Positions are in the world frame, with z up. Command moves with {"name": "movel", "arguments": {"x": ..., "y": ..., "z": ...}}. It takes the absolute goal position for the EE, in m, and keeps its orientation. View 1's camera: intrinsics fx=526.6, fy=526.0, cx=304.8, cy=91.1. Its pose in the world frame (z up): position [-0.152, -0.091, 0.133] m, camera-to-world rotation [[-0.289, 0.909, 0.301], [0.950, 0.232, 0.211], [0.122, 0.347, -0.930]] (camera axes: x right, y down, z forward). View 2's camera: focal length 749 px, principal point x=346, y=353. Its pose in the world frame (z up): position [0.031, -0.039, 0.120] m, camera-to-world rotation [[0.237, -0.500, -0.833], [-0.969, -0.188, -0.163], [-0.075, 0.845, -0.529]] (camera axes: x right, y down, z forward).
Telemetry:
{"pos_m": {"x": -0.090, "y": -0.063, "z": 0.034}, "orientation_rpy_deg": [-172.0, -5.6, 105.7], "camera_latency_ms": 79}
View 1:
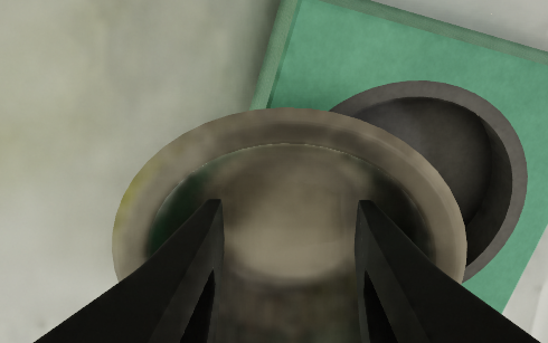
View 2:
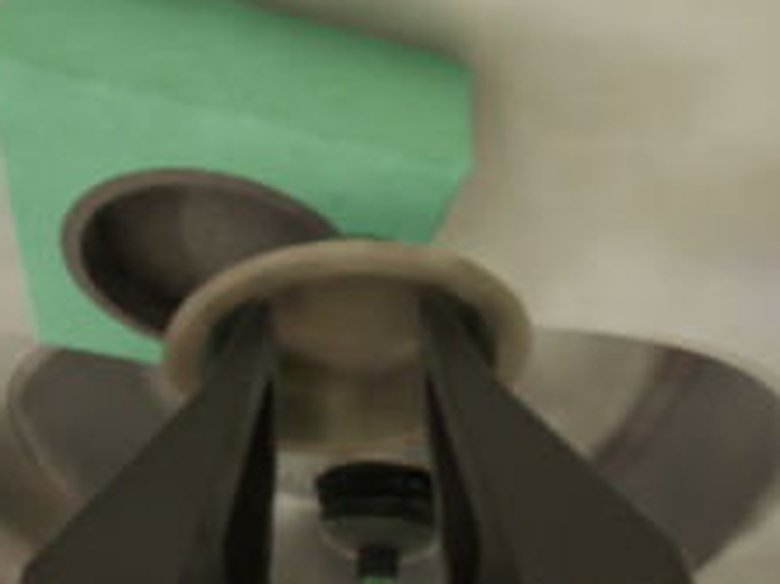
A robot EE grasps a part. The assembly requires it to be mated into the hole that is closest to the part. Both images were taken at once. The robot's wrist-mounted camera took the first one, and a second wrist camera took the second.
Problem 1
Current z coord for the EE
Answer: 0.034
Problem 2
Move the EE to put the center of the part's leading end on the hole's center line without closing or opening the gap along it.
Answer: {"name": "movel", "arguments": {"x": -0.096, "y": -0.036, "z": 0.034}}
